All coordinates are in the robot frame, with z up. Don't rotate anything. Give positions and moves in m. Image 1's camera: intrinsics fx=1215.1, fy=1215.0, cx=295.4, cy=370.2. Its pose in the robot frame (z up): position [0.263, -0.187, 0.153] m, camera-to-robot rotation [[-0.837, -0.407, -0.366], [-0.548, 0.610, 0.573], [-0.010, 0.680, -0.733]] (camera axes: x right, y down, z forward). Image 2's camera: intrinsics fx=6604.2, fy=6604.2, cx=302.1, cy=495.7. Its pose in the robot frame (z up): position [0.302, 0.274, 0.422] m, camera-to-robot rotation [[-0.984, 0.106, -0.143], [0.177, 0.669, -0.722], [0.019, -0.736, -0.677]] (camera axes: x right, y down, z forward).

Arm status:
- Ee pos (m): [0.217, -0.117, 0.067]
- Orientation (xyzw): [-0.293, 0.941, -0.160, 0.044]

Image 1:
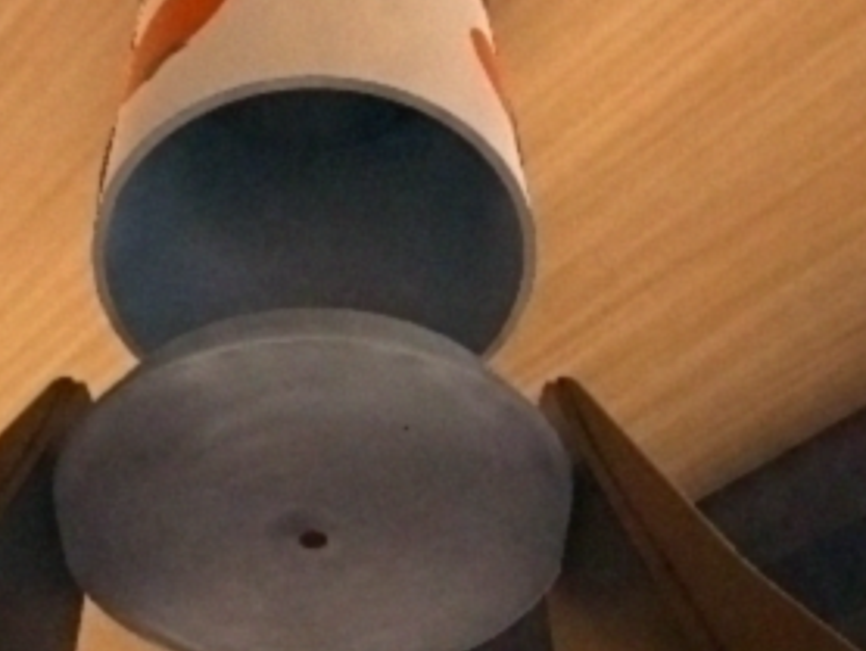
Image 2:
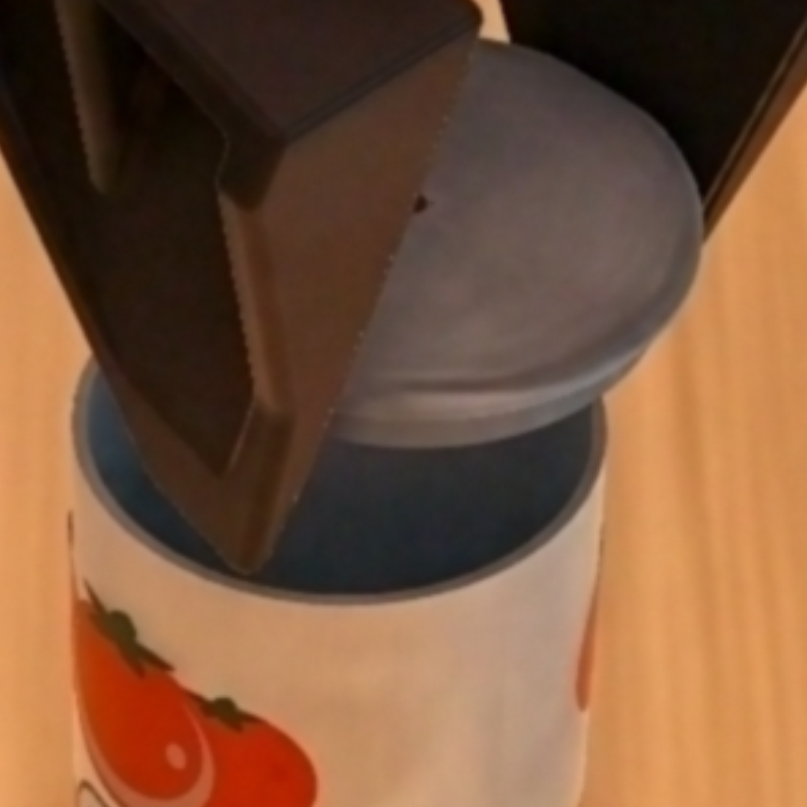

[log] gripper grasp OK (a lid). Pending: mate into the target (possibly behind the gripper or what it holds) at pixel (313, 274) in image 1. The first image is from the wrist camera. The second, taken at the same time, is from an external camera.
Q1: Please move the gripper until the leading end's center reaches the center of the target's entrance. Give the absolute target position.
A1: [0.221, -0.123, 0.046]
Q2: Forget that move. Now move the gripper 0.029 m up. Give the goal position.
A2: [0.217, -0.117, 0.096]
